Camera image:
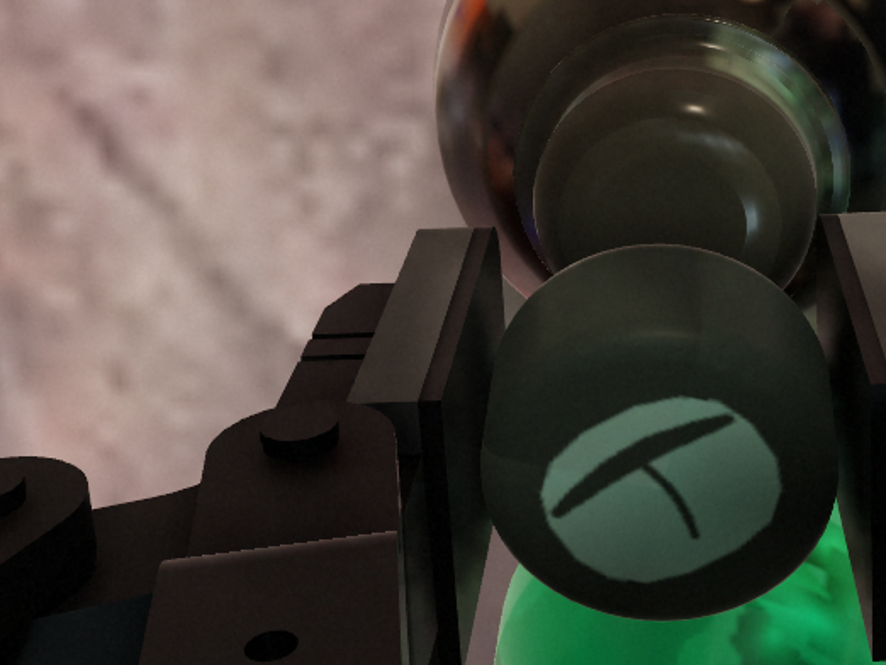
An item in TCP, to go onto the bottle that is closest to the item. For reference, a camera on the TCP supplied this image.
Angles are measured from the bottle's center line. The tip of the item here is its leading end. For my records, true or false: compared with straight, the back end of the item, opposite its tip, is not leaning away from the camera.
False

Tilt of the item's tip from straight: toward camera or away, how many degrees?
Toward, 8°

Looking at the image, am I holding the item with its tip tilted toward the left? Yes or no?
Yes

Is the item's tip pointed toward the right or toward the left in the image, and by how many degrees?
Toward the left, 6°

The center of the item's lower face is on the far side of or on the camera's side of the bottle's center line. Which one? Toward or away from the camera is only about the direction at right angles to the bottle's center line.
far side

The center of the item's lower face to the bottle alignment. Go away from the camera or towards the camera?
towards

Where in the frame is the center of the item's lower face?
x=662, y=380

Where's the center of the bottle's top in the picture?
x=669, y=228

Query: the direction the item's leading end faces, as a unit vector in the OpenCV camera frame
[-0.03, -0.39, 0.92]

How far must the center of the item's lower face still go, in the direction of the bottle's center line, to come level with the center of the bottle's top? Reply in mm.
5 mm

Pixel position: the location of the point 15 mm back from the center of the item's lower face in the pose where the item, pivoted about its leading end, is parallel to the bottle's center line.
x=649, y=463

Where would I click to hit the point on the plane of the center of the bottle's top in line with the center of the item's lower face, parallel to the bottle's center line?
x=665, y=356
